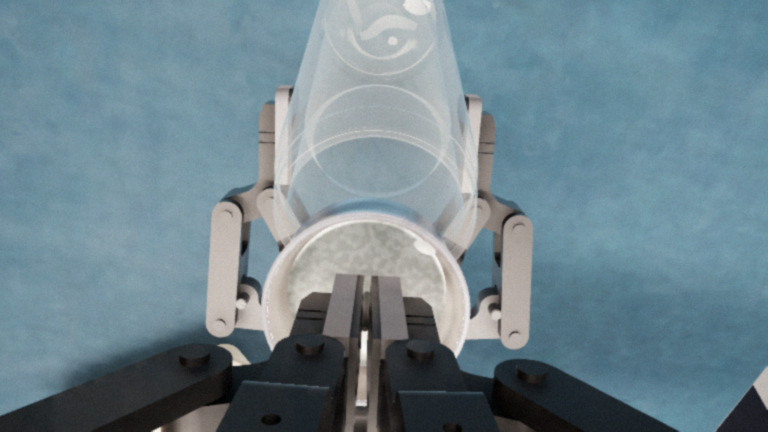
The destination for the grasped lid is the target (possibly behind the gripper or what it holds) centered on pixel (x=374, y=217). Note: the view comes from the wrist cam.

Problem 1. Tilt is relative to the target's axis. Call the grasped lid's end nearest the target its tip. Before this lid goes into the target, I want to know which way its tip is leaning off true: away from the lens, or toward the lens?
Away from the lens
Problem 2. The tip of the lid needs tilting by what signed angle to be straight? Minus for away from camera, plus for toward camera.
+19.3°
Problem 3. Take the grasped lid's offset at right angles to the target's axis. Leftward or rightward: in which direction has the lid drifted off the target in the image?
Leftward
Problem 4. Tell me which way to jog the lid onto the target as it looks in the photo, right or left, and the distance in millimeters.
Right, 1.4 millimeters
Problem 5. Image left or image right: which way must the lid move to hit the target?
Image right
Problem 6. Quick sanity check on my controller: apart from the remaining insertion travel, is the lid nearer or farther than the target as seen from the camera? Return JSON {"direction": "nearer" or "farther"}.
{"direction": "farther"}
